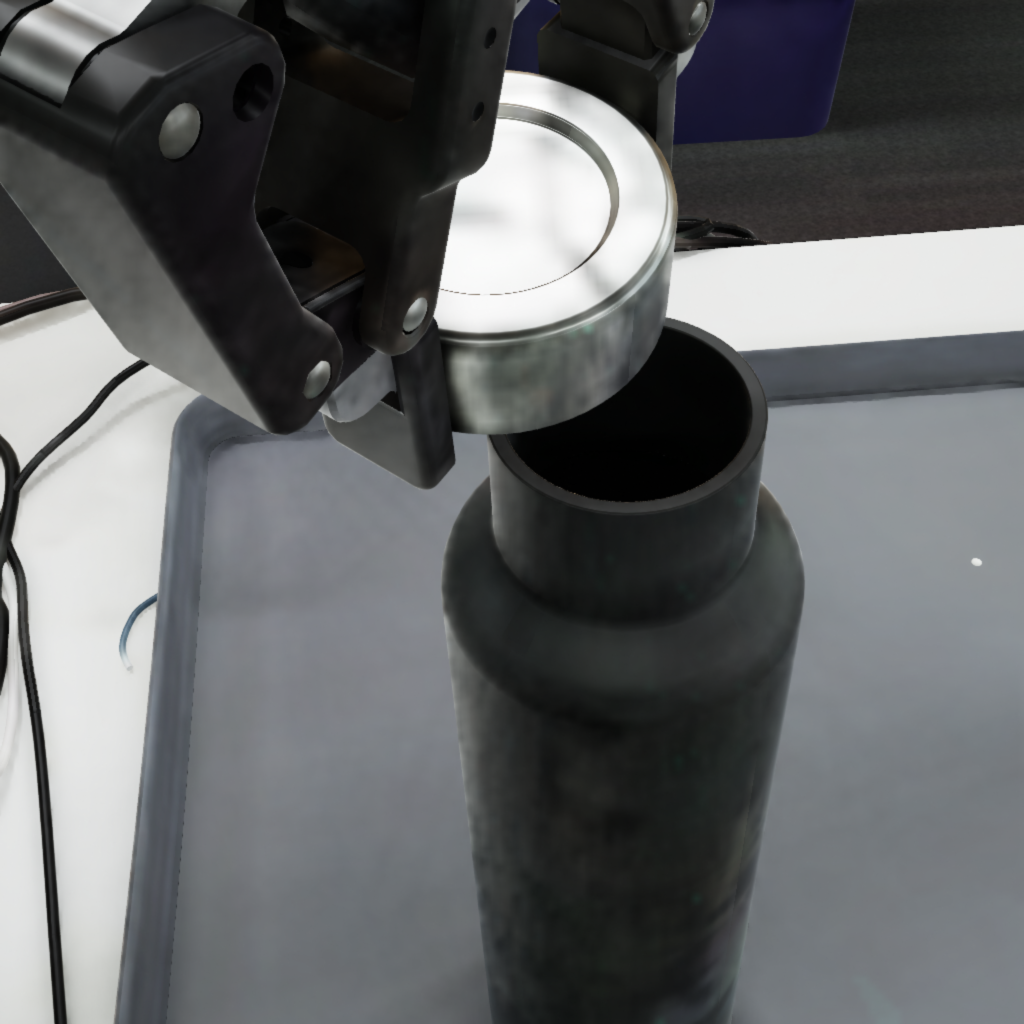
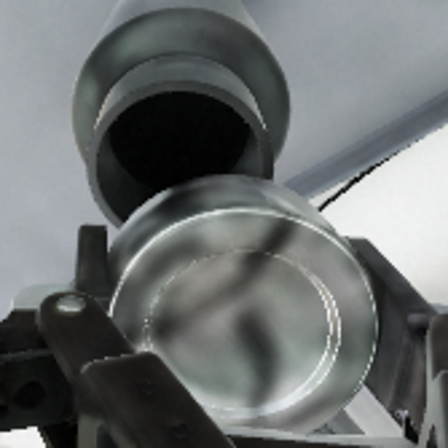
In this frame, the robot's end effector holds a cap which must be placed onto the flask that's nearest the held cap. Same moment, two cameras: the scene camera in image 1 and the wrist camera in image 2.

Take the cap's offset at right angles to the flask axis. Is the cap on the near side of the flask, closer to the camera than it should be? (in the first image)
No

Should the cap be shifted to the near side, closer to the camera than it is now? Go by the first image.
Yes

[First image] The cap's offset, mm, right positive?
-22.3 mm

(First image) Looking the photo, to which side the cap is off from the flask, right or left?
Left

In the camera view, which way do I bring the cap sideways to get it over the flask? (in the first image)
To the right

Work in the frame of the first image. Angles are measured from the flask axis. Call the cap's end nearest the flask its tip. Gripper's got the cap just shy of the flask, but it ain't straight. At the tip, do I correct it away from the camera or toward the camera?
Toward

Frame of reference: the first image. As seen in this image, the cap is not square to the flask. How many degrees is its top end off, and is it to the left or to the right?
2 degrees, to the right

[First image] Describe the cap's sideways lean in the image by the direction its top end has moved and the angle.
Right, 2°

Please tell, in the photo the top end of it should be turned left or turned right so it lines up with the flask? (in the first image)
left
